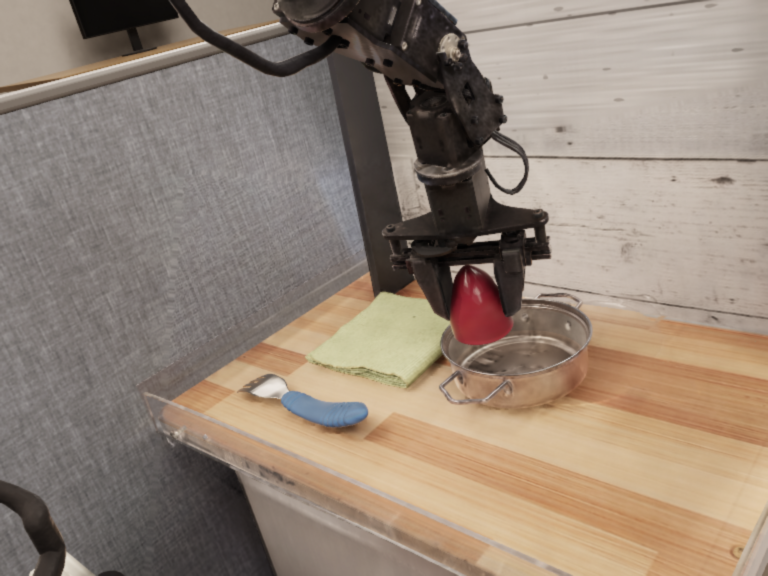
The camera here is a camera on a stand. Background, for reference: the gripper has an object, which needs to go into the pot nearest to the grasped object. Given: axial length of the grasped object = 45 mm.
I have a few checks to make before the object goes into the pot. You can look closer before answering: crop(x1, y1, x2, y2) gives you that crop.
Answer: crop(300, 160, 640, 500)
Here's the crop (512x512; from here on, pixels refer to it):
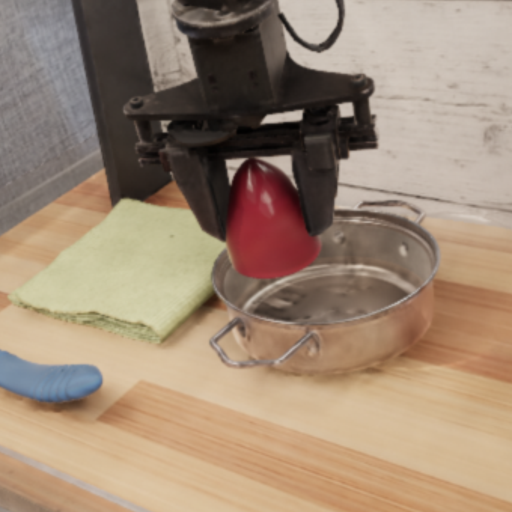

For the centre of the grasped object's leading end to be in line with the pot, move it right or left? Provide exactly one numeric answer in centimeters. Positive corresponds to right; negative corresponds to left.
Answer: 1.9

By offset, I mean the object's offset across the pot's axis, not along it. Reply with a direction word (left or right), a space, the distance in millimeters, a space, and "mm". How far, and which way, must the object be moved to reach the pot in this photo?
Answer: right 19 mm

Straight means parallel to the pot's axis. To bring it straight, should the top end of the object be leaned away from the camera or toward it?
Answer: Lean it 5 degrees away from the camera.

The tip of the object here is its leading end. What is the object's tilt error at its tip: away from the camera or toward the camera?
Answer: The tip is off by 5° away from the camera.

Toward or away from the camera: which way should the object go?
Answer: Toward the camera

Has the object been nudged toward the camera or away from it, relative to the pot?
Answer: Away from it

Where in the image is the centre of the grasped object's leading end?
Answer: (275, 252)

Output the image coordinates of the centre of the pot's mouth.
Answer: (321, 261)

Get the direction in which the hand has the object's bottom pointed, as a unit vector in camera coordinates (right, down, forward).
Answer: [0.23, 0.85, 0.47]

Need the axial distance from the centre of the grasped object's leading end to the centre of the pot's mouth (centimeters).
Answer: 0.2

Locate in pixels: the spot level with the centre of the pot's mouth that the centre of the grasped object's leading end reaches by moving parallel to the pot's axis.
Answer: (276, 257)
